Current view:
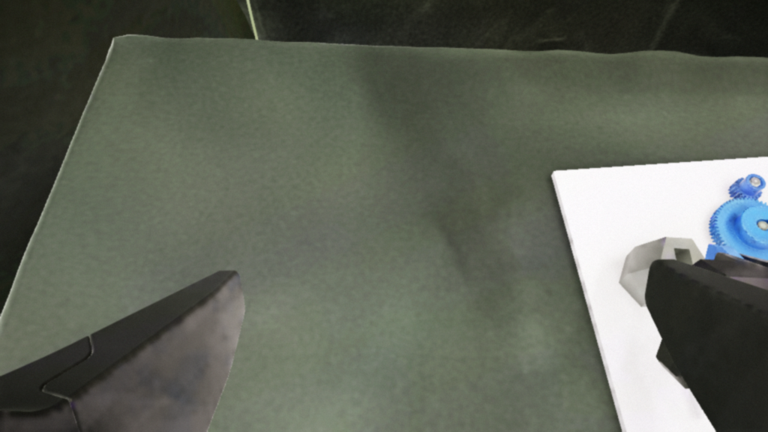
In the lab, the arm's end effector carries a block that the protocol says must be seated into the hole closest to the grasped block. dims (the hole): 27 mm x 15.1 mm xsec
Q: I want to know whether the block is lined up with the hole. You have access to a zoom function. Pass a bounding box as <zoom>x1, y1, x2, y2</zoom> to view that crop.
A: <zoom>660, 200, 760, 300</zoom>
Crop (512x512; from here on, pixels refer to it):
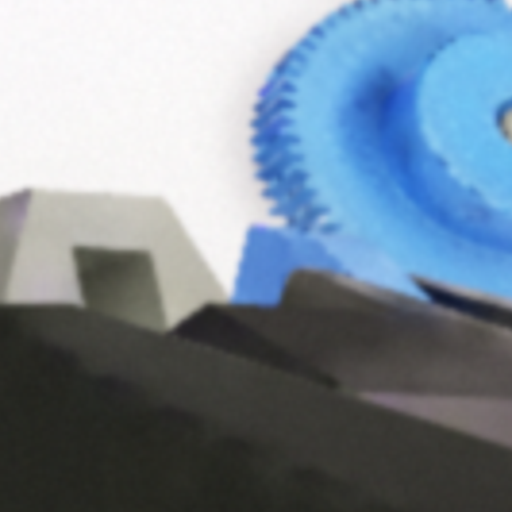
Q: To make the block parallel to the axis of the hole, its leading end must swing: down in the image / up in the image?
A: Down
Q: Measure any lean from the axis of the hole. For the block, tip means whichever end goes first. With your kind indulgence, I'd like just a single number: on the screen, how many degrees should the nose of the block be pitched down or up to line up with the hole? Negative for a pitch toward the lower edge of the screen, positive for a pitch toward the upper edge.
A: -27.6°
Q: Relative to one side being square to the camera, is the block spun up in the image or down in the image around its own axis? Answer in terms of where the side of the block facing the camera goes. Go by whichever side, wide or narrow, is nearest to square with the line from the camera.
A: Down
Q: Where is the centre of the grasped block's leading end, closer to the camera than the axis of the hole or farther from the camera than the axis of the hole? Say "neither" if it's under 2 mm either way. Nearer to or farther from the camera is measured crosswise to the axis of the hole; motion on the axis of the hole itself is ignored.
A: neither
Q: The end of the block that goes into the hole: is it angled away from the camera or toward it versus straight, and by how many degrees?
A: Away from the camera, 16.0°
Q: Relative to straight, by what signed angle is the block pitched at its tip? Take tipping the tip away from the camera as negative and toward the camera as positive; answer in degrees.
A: -16.0°
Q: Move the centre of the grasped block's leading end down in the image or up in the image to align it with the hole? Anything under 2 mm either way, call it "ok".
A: Down
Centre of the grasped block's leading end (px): [253, 292]
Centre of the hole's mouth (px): [132, 341]
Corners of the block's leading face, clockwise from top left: [248, 223], [290, 226], [258, 360], [215, 357]
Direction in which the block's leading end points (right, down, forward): [-0.17, -0.22, 0.96]
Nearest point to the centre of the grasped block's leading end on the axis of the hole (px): [253, 311]
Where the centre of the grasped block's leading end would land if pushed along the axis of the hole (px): [131, 323]
